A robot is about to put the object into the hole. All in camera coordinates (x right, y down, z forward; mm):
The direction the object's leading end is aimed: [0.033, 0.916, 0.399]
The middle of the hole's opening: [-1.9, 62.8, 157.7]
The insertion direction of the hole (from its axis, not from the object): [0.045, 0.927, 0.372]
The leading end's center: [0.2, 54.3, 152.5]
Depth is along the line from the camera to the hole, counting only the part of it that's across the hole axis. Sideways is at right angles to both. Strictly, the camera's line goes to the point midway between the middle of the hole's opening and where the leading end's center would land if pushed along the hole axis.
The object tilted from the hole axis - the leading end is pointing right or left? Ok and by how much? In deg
left, 1 degree
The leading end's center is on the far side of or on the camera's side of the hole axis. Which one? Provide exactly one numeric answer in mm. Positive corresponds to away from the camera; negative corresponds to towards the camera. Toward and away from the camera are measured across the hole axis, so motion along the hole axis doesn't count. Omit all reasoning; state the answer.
-1.8
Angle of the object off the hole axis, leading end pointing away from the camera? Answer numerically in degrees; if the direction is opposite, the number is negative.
2
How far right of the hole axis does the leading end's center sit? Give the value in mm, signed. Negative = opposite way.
2.4
